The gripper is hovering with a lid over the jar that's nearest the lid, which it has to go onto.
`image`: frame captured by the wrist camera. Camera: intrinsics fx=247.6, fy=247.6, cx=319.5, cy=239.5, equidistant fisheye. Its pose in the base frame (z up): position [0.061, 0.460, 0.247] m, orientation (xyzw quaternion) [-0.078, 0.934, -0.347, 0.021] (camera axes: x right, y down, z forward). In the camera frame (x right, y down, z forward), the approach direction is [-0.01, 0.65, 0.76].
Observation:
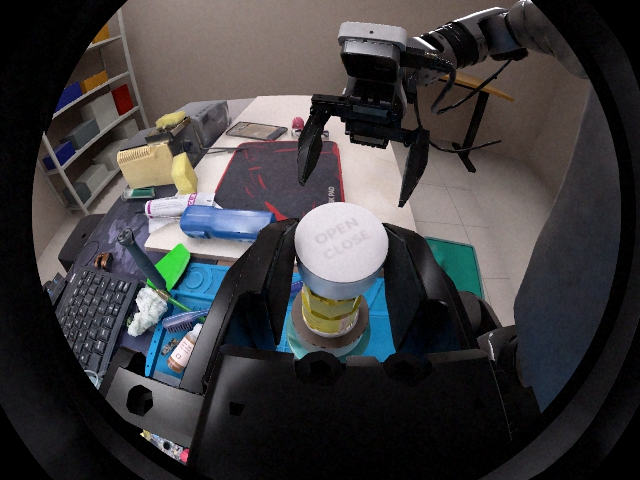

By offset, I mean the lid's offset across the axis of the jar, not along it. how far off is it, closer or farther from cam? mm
closer, 4.2 mm
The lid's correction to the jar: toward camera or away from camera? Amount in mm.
Away from camera, 4.2 mm.
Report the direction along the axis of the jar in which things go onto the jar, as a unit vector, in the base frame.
[0.00, 0.00, -1.00]
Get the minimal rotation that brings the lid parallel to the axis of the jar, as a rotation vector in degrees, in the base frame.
[9, 1, 0]
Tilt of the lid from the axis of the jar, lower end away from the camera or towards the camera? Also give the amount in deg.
away, 9°
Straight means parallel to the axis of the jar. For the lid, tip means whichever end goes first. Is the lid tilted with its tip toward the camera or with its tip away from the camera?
It's tilted 9° with its tip away from the camera.
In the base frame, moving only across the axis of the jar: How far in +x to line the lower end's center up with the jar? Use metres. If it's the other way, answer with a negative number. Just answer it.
0.0016
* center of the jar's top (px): (333, 278)
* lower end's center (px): (338, 260)
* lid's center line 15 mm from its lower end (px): (341, 241)
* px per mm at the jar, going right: 2.0
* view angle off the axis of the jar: 32°
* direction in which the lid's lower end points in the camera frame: [0.00, 0.53, 0.85]
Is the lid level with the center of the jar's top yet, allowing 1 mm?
no
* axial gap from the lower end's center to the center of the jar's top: 0.0217 m
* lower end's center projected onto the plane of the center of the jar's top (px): (335, 286)
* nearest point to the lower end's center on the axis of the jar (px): (336, 252)
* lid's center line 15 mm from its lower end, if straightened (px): (341, 236)
